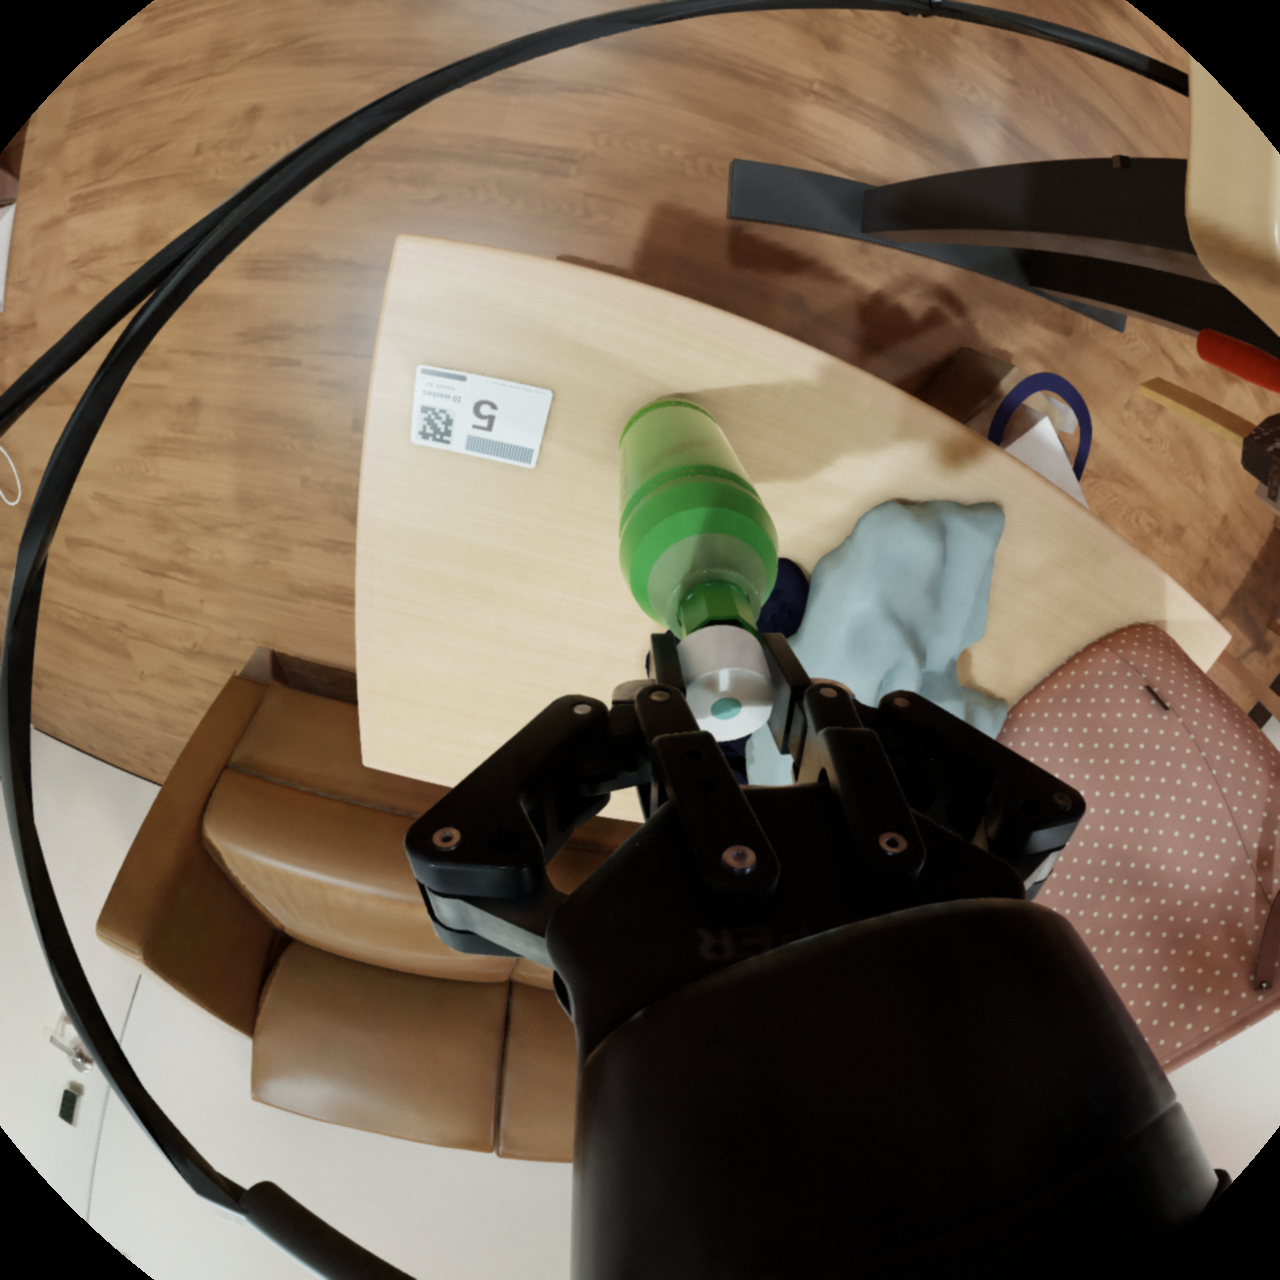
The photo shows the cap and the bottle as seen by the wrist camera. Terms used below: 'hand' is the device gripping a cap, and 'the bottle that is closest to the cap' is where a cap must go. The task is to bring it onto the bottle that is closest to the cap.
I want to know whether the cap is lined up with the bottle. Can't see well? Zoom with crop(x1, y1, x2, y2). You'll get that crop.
crop(630, 580, 790, 740)
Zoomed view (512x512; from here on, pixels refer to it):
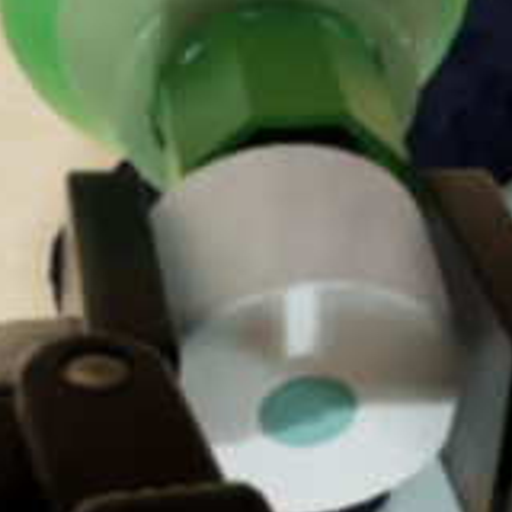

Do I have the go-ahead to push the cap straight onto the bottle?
No. Move the cap 3 mm to the right and 2 mm toward the viewer. Then push it straight on.

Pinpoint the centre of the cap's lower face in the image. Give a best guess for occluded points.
(276, 261)

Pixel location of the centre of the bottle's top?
(293, 208)

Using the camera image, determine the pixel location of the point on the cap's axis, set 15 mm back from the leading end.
(299, 368)

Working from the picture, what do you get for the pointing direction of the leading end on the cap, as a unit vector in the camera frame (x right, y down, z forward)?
[-0.04, -0.62, 0.78]

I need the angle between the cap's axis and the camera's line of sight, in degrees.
42

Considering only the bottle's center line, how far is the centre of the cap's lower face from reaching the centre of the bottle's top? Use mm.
5 mm

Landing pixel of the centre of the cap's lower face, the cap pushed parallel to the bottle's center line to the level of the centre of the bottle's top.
(269, 226)

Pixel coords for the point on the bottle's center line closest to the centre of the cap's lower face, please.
(302, 243)

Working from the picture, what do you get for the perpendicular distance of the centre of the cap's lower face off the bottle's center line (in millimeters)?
3
